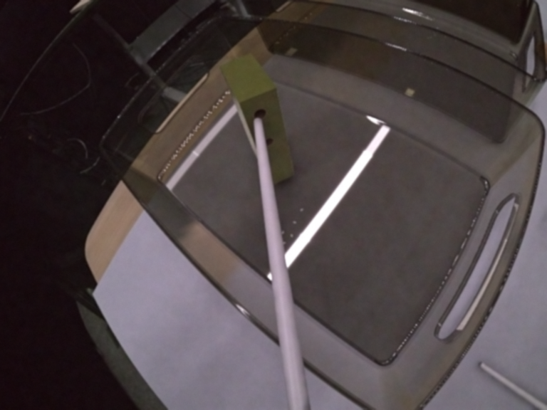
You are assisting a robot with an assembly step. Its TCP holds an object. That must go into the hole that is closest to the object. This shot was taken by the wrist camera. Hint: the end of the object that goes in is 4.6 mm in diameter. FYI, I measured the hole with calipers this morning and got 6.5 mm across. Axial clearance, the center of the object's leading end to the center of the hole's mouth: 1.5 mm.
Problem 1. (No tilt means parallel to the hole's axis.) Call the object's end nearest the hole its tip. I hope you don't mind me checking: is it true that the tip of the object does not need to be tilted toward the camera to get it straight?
No

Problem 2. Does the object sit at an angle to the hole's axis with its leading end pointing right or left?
right

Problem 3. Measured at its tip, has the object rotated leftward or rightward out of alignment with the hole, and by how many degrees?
Rightward, 12.4°
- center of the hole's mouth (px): (260, 114)
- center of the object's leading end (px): (257, 120)
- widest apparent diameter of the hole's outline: 13 px
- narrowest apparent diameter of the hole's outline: 9 px
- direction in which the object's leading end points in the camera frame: [-0.13, -0.83, 0.55]
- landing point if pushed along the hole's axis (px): (256, 118)
